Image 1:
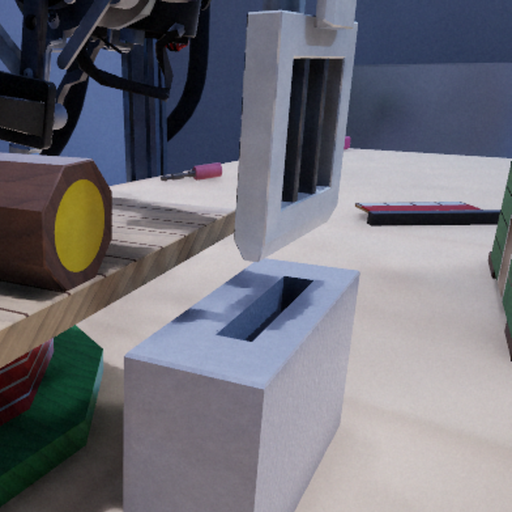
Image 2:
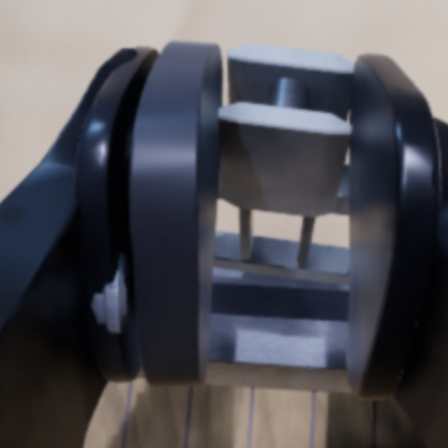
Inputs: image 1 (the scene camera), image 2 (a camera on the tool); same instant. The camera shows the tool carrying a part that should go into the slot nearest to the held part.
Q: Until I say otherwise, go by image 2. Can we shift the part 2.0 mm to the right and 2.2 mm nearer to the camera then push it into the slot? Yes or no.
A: No. Twist the part 4 degrees anticlockwise, as seen from its back end. Then make that move, and slide it straight in.
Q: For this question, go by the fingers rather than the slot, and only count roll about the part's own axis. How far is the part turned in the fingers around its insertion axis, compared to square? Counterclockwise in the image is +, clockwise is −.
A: -5°
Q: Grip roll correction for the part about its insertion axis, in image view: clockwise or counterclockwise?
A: counterclockwise
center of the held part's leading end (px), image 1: (289, 239)
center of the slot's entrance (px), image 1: (270, 304)
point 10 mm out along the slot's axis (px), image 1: (274, 259)
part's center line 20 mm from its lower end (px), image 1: (298, 140)
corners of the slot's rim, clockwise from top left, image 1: (215, 334), (284, 275), (314, 280), (252, 342)
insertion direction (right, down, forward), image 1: [0.01, 0.94, 0.35]
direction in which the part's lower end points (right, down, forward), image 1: [0.02, 0.94, 0.35]
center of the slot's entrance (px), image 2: (279, 302)
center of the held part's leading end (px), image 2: (273, 268)
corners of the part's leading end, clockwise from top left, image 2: (175, 245), (373, 271), (372, 290), (172, 264)
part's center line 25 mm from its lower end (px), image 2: (277, 217)
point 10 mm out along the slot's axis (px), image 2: (281, 286)
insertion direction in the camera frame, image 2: [0.00, 0.52, 0.85]
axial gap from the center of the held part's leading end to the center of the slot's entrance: 14.1 mm
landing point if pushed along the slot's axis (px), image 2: (271, 292)
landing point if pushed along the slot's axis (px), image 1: (283, 303)
